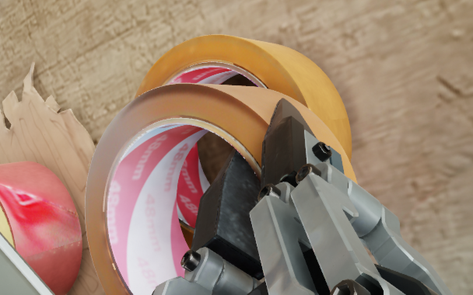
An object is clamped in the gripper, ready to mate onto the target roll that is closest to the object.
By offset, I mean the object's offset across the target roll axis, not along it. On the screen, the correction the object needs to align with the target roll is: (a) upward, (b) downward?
(a) upward

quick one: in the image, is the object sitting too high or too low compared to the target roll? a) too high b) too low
b

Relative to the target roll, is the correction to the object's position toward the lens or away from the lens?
Away from the lens

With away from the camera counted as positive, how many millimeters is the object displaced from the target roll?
-13.3 mm

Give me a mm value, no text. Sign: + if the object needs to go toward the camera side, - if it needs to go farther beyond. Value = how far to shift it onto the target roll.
-13.3
